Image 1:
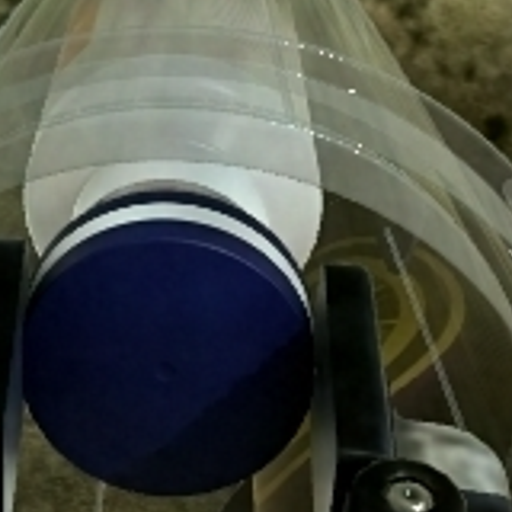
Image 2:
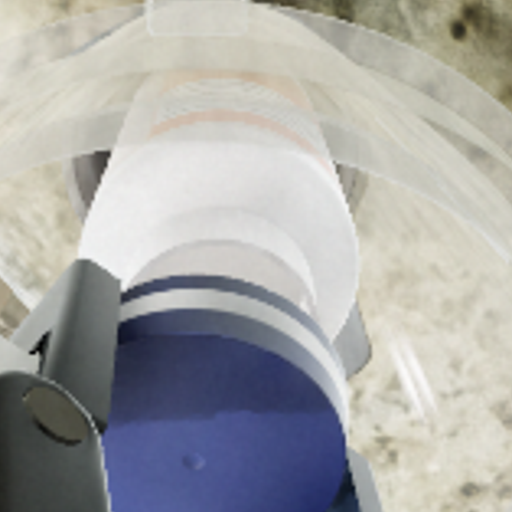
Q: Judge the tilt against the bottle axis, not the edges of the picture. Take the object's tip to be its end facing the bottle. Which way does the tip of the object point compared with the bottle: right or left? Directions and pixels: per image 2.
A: Right
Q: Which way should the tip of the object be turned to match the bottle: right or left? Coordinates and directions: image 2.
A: Left
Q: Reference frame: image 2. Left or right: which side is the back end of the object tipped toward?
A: Left
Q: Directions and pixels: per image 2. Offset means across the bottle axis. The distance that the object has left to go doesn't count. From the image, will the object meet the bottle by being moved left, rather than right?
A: No
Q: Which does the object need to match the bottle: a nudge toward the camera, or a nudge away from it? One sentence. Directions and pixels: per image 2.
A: It needs a nudge toward the camera.
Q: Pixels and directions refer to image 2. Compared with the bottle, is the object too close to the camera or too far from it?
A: Too far
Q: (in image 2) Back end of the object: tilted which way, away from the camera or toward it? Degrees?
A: Away from the camera, 2°
